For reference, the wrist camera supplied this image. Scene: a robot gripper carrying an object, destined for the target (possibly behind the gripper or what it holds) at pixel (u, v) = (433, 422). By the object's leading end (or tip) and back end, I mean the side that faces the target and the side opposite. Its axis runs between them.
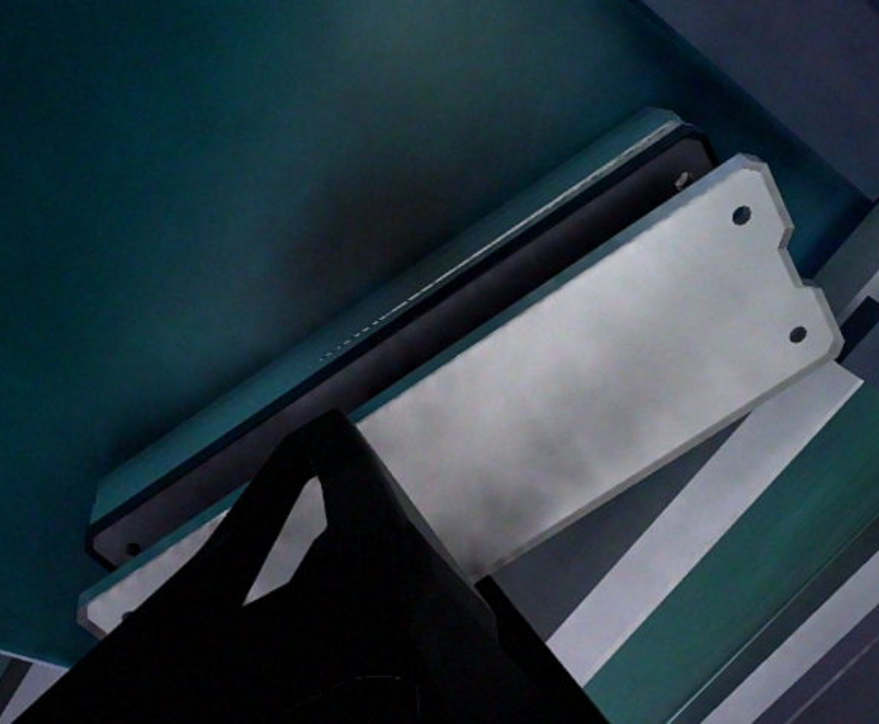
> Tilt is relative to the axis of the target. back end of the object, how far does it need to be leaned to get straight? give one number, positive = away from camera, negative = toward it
+2°
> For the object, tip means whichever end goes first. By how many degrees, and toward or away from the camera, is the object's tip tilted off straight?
2 degrees, away from the camera.
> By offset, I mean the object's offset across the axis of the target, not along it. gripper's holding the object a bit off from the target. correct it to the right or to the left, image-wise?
to the left
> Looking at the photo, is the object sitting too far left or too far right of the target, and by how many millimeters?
Too far right, 2.3 mm
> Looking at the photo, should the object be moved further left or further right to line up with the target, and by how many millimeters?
Further left, 2.3 mm
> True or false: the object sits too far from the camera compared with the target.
True
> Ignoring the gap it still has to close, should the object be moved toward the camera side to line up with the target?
Yes
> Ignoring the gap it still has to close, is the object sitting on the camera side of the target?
No
